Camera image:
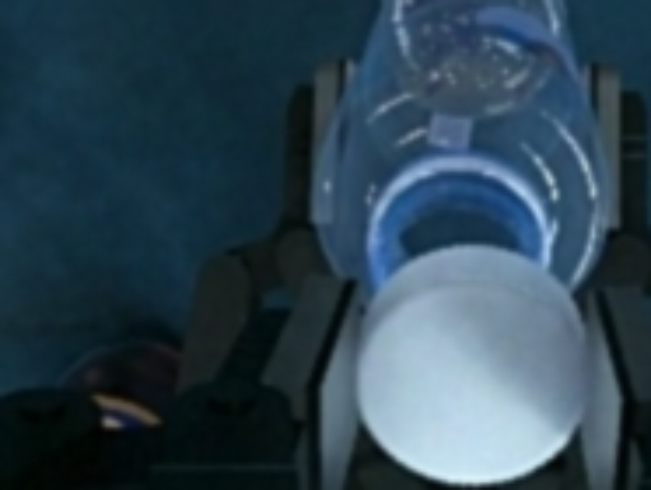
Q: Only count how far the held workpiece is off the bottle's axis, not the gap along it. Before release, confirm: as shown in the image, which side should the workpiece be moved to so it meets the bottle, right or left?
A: Left
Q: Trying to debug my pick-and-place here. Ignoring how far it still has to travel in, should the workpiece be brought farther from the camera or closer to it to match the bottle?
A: Farther
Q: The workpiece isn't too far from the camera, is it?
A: No, it isn't.
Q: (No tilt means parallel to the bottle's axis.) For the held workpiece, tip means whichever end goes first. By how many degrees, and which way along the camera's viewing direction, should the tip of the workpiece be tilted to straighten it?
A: 4° toward the camera
